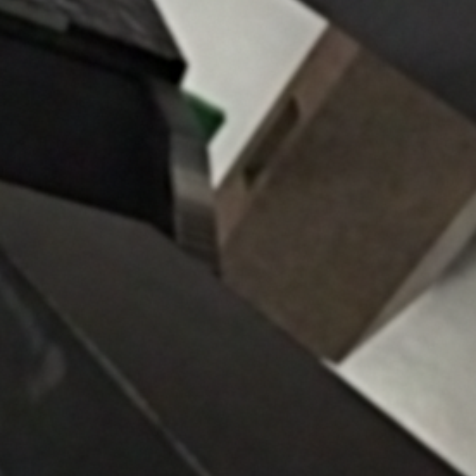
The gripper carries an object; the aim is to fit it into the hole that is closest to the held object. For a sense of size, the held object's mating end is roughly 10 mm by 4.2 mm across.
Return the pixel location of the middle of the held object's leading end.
(209, 141)

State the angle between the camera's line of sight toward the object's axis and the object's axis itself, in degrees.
74

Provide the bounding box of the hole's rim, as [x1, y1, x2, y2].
[241, 92, 301, 194]

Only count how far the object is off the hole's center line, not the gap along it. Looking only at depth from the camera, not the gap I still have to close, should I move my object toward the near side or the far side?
Toward the near side.

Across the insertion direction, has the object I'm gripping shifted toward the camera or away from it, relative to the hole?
It has shifted away from the camera.

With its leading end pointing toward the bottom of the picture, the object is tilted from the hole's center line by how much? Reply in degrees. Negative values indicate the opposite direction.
-1

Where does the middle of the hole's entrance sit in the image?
(270, 143)

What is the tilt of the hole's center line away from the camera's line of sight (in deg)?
72

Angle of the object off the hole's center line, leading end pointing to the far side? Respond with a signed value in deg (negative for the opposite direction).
+1

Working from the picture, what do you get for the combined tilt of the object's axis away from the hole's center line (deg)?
1
